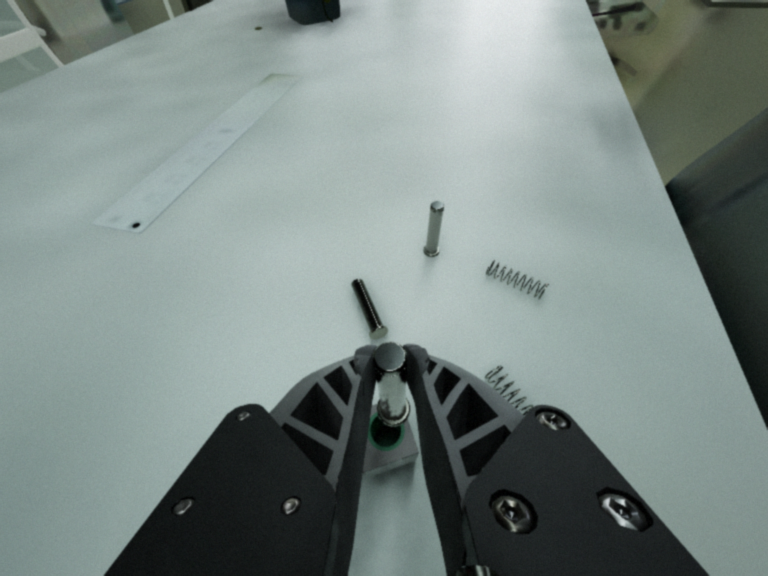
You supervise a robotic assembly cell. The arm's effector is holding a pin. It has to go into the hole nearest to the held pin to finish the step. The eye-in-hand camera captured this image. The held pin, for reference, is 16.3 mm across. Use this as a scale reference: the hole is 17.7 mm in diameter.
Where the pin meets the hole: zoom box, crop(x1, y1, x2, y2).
crop(330, 330, 450, 450)
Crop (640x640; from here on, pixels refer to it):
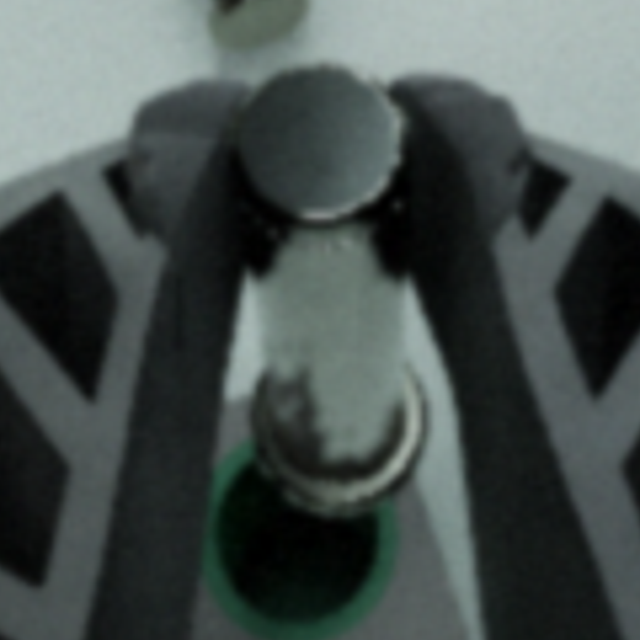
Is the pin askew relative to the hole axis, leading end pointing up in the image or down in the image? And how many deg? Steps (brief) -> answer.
Leading end at [339, 422]
50 mm back along its center line: [323, 194]
If it were straight, that would be at [329, 238]
The difference has a component of 44.8 px up in the image
At about 14.47 px/mm, that's 44.8 / 14.47 = 3.1 mm
Its rear end leans asin(3.1 / 50) = 4° that way, so its leading end points down in the image
So: down, 4°
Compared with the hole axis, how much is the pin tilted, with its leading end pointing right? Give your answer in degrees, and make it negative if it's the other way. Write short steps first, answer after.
Leading end at [339, 422]
50 mm back along its center line: [323, 194]
If it were straight, that would be at [329, 238]
The difference has a component of 5.8 px left
At about 14.82 px/mm, that's 5.8 / 14.82 = 0.4 mm
Its rear end leans asin(0.4 / 50) = 0° that way
So: 0
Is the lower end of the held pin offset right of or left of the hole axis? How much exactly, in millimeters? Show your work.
Leading end at [339, 422], hole at [296, 530]
Gap along the axis ≈ 31.7 mm
Pushed straight in, it lands at [343, 494]
Its miss has a component of 46.7 px right
Scale that way ≈ 9.22 px/mm
Offset = 46.7 / 9.22 = 5.1 mm
So: right, 5.1 mm
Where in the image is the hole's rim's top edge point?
[296, 443]
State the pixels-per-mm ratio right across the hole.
9.3
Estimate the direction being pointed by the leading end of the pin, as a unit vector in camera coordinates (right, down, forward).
[0.05, 0.63, 0.78]
